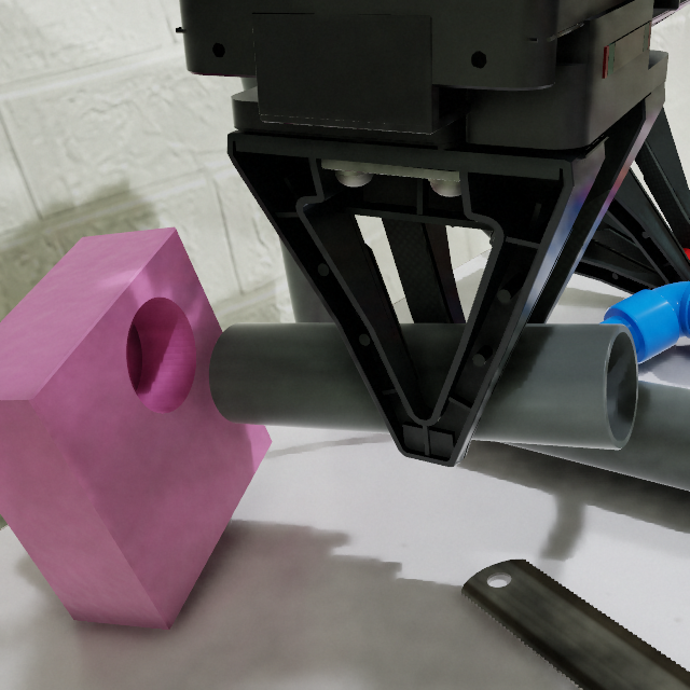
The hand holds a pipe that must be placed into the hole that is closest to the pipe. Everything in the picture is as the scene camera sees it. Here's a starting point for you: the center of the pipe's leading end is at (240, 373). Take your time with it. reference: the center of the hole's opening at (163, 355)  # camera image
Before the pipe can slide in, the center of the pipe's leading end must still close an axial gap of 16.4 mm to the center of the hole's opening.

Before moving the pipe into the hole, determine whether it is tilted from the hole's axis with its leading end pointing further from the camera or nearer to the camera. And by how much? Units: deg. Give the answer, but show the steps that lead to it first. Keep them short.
Leading end at (240, 373)
50 mm back along its center line: (409, 379)
If it were straight, that would be at (418, 367)
The difference has a component of 7.5 px nearer to the camera
At about 1.55 px/mm, that's 7.5 / 1.55 = 4.8 mm
Its rear end leans asin(4.8 / 50) = 6° that way, so its leading end points further from the camera
Final answer: further, 6 deg

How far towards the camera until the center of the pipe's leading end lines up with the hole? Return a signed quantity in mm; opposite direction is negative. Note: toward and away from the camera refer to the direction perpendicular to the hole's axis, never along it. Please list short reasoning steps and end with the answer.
Leading end at (240, 373), hole at (163, 355)
Gap along the axis ≈ 16.4 mm
Pushed straight in, it lands at (187, 374)
Its miss has a component of 24.0 px further from the camera
Scale that way ≈ 2.22 px/mm
Offset = 24.0 / 2.22 = 10.8 mm
Final answer: 10.8

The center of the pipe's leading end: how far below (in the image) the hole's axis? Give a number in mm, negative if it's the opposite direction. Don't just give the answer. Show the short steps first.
Leading end at (240, 373), hole at (163, 355)
Gap along the axis ≈ 16.4 mm
Pushed straight in, it lands at (187, 374)
Its miss has a component of 20.5 px toward the bottom of the picture
Scale that way ≈ 3.78 px/mm
Offset = 20.5 / 3.78 = 5.4 mm
Final answer: 5.4

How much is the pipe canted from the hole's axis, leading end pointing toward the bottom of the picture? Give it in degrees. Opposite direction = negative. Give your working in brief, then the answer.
Leading end at (240, 373)
50 mm back along its center line: (409, 379)
If it were straight, that would be at (418, 367)
The difference has a component of 11.5 px toward the bottom of the picture
At about 4.2 px/mm, that's 11.5 / 4.2 = 2.7 mm
Its rear end leans asin(2.7 / 50) = 3° that way, so its leading end points toward the top of the picture
Final answer: -3

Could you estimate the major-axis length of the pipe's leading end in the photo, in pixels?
100 px

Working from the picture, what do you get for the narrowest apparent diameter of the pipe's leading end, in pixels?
61 px

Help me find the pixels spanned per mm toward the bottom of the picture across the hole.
3.9

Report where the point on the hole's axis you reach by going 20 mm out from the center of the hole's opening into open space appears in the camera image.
(228, 352)

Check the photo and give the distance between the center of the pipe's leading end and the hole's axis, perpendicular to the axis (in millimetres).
12.1 mm
